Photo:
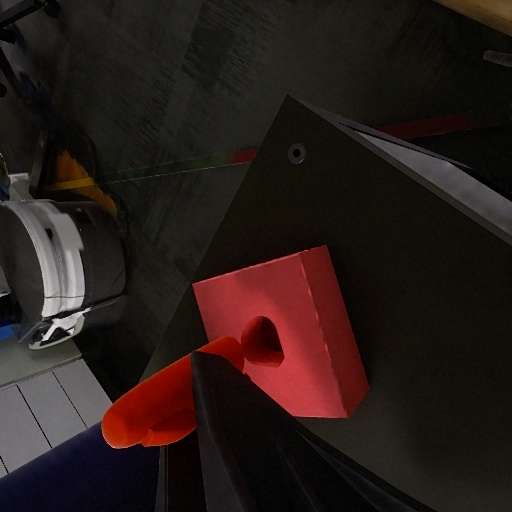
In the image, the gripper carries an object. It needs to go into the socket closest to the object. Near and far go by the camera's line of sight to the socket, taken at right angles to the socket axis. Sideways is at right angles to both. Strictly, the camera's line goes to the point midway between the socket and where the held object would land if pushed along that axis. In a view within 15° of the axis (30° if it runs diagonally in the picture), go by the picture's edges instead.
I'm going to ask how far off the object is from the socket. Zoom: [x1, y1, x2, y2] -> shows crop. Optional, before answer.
[100, 220, 360, 480]
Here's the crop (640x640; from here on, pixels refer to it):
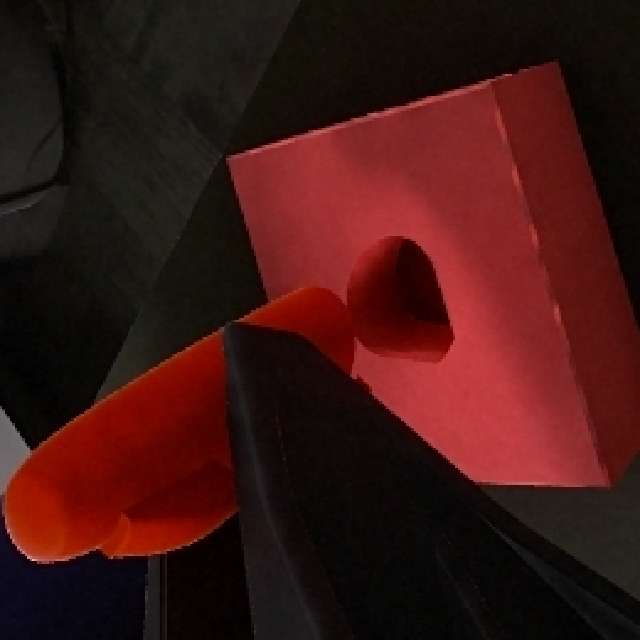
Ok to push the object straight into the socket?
Not yet. Tilt the object's tail end 4° away from the camera, pivoting on its leading end. Then push it straight in.
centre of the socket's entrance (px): (395, 301)
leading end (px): (313, 353)
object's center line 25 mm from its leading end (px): (201, 422)
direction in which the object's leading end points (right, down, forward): [0.53, -0.11, 0.84]
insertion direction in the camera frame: [0.58, -0.16, 0.80]
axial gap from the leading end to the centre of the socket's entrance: 22.5 mm
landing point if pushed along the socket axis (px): (395, 302)
